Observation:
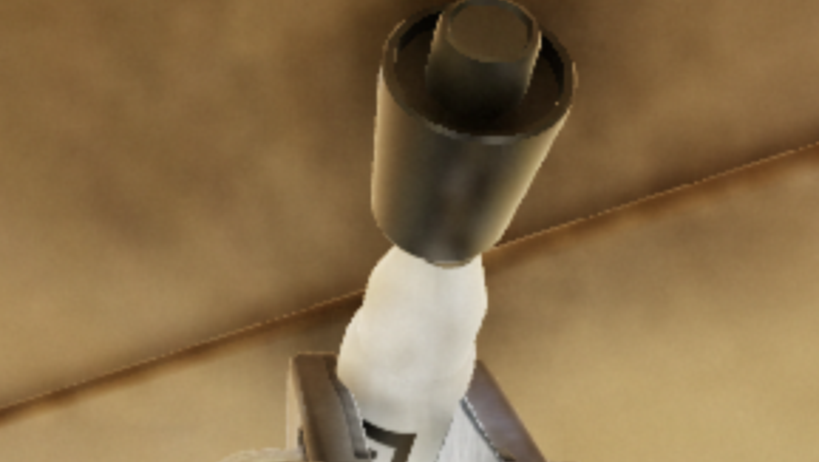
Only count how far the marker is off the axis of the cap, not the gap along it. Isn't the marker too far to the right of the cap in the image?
Yes

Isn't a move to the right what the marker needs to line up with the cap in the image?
No

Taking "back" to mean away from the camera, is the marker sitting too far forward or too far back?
too far forward

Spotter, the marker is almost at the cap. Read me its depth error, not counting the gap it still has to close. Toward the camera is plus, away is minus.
+1.7 mm

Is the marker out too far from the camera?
No

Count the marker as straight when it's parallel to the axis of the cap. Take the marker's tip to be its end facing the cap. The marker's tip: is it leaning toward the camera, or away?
away
